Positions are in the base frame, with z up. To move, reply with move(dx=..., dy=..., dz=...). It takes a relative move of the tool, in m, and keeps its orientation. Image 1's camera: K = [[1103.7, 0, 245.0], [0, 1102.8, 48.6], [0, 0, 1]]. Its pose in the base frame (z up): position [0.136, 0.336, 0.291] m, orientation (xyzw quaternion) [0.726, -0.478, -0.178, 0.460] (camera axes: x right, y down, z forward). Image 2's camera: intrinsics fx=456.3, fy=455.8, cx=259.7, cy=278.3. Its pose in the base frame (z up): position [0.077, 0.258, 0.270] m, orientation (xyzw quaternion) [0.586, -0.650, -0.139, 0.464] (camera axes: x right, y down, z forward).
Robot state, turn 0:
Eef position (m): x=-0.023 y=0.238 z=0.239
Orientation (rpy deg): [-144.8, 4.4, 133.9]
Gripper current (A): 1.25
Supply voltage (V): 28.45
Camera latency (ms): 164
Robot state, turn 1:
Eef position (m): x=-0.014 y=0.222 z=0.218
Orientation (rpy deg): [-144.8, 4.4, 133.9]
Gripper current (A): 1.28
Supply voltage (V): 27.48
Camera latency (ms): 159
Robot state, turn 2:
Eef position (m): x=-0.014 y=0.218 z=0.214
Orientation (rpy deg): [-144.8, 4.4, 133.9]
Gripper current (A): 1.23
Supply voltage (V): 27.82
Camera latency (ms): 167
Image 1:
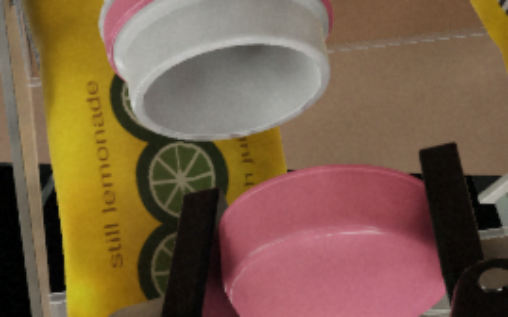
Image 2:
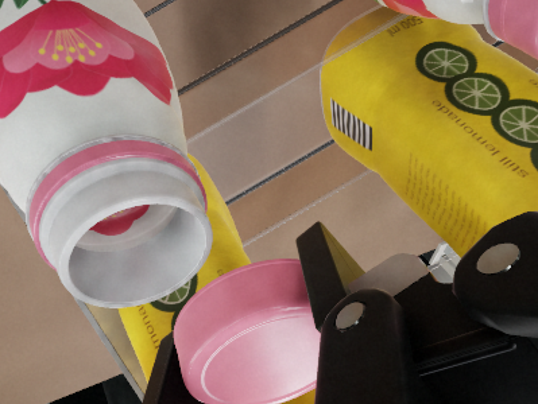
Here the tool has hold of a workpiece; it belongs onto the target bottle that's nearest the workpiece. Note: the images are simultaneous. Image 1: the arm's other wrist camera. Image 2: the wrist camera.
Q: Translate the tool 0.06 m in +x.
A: move(dx=0.060, dy=0.000, dz=0.000)

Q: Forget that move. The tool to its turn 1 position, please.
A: move(dx=0.000, dy=0.004, dz=0.004)
